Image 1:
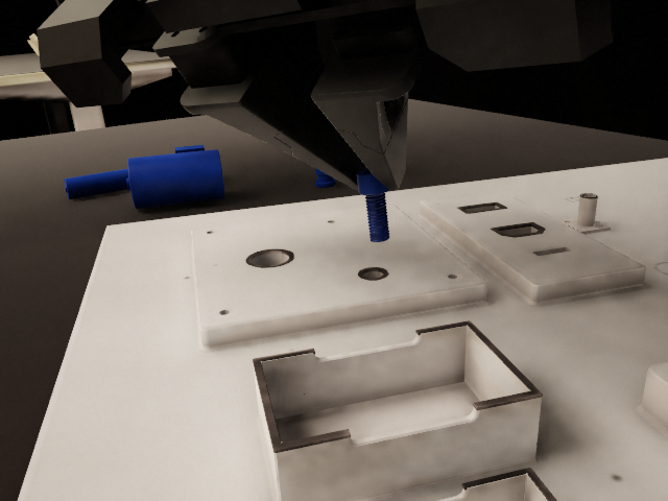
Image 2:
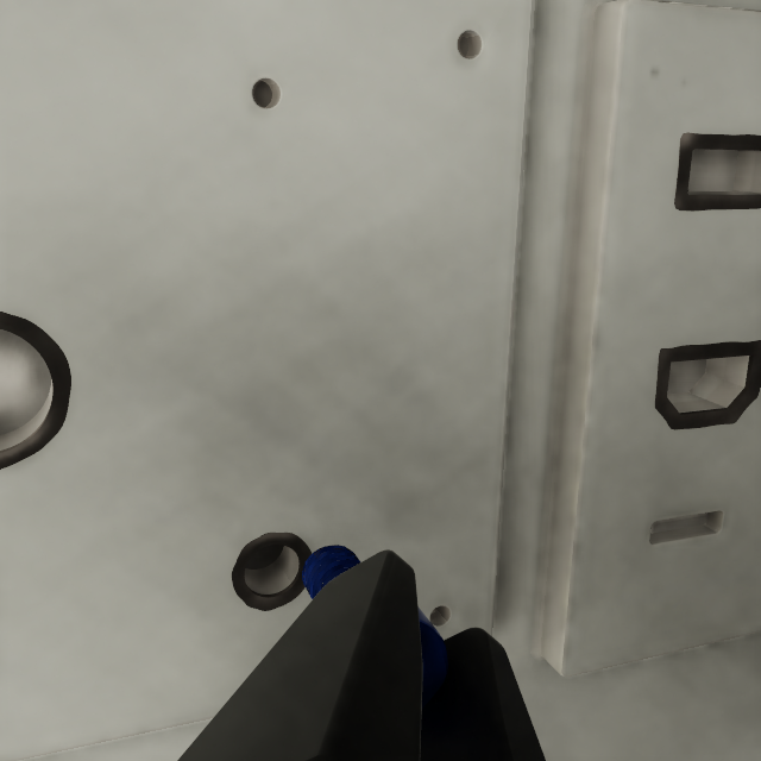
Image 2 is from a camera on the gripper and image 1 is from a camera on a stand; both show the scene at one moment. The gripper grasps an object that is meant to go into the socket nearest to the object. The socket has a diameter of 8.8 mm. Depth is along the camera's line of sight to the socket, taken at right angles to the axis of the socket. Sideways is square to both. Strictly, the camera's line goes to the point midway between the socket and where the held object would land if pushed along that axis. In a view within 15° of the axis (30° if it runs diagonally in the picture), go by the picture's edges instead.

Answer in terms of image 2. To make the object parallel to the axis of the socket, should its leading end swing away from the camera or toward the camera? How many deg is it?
toward, 5.5°

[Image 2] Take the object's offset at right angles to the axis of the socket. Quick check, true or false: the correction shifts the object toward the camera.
False

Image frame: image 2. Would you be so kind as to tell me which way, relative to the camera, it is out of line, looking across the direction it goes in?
Toward the camera

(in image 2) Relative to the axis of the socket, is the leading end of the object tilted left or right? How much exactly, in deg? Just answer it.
right, 1.3°

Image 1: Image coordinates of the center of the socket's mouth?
(373, 273)

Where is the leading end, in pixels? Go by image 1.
(380, 238)

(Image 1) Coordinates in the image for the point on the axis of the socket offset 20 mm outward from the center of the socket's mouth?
(371, 227)

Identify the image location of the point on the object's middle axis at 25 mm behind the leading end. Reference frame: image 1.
(373, 179)

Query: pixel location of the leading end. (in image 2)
(330, 570)

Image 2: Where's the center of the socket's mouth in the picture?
(272, 571)

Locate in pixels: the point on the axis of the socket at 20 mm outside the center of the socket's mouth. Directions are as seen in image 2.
(311, 640)

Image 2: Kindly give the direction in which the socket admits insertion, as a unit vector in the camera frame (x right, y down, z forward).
[-0.37, -0.26, 0.89]

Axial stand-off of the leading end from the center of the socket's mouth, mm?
12.5 mm

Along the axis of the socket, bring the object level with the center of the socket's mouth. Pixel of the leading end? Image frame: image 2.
(304, 533)

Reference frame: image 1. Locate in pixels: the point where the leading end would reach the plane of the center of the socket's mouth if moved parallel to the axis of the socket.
(380, 266)

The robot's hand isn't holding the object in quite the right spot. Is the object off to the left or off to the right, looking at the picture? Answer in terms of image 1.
It's off to the right.

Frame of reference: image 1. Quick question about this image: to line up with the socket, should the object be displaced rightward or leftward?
It should be displaced leftward.
